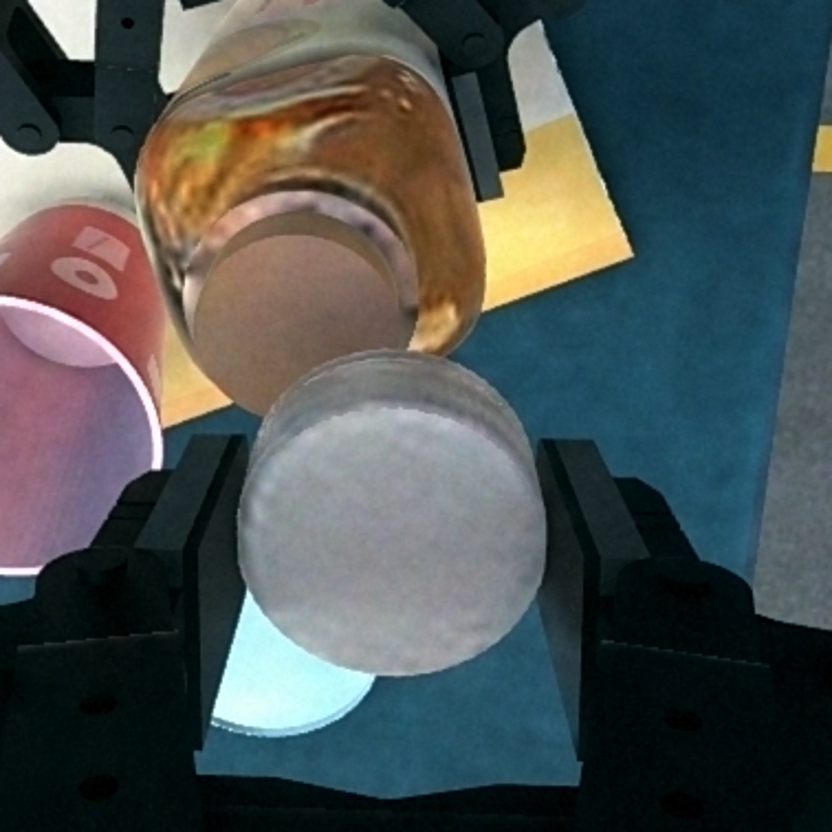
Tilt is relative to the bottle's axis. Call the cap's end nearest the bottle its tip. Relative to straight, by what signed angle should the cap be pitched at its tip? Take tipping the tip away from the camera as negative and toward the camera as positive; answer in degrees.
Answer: +4°
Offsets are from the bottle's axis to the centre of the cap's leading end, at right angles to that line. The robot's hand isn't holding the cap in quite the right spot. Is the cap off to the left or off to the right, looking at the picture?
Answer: It's off to the right.
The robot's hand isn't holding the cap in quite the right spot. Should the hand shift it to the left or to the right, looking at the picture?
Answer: It should shift it to the left.
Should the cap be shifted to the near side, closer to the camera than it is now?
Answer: Yes
